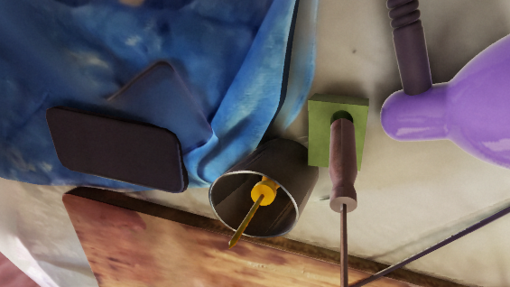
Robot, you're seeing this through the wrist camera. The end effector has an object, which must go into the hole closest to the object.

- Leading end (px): [342, 126]
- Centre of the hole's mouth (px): [341, 122]
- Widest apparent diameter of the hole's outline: 23 px
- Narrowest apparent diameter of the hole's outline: 23 px
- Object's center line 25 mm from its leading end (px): [342, 144]
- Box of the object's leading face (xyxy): [332, 117, 352, 134]
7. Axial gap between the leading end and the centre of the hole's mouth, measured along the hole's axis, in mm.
Can't tell exactly from this far: roughly 0 to 18 mm. A closer look would settle it.
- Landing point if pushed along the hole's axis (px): [343, 122]
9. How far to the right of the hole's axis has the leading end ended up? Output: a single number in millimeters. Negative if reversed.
2
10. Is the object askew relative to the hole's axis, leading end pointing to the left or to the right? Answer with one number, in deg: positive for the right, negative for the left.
-10
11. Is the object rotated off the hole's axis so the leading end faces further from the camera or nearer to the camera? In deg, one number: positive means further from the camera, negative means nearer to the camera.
-16
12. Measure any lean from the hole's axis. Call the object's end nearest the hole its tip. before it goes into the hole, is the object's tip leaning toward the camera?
yes
